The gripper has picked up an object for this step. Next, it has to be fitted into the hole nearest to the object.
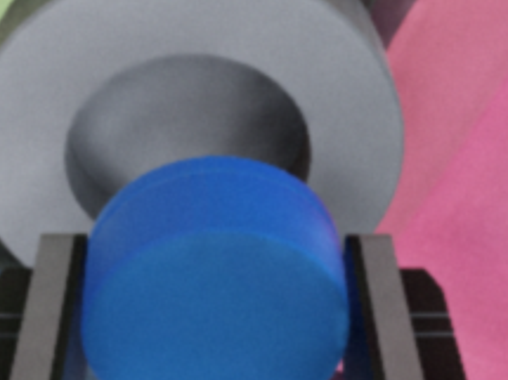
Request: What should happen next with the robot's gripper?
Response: Move the object 3.9 mm to the left and 2.1 mm toward the viewer. Then push it straight in.
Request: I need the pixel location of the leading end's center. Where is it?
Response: (215,256)
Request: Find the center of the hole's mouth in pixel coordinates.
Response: (189,160)
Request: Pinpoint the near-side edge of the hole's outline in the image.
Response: (186,52)
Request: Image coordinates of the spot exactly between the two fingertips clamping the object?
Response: (217,301)
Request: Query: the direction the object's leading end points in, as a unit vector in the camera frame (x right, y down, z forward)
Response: [-0.08, -0.50, 0.86]
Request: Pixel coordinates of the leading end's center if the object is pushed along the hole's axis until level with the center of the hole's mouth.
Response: (211,169)
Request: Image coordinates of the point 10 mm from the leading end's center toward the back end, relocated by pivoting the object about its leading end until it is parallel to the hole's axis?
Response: (216,299)
